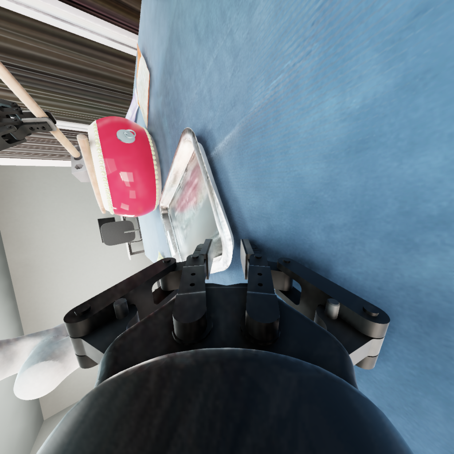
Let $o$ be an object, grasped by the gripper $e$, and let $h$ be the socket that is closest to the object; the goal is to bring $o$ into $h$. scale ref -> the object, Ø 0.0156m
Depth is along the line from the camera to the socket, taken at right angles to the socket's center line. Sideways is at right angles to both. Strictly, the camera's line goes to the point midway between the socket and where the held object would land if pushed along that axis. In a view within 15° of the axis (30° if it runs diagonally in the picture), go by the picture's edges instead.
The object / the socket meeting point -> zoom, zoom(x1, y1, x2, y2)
zoom(30, 90, 130, 190)
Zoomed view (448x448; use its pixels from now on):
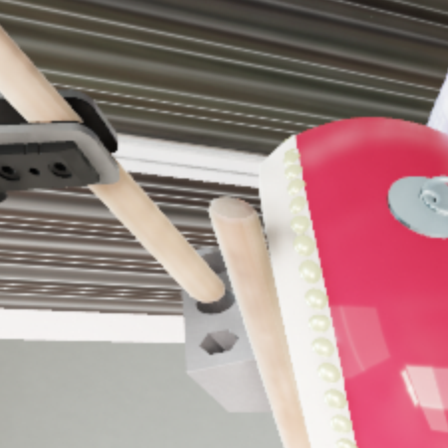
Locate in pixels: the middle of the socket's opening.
(215, 301)
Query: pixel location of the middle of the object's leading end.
(213, 296)
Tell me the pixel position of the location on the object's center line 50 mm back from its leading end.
(131, 205)
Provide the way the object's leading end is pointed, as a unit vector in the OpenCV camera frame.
[-0.09, 0.43, 0.90]
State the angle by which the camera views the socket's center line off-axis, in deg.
56°
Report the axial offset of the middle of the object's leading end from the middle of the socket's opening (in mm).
1.2 mm
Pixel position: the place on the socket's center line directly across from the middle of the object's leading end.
(214, 299)
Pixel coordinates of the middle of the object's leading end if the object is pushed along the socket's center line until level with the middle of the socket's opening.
(215, 298)
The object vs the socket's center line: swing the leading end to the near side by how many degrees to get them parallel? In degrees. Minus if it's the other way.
-1
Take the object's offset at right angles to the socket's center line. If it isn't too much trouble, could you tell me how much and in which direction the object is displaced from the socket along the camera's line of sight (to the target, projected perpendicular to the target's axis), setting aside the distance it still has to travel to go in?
2.6 mm away from the camera
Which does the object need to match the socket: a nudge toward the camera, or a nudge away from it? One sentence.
It needs a nudge toward the camera.
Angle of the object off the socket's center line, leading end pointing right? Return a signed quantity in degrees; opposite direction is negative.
0
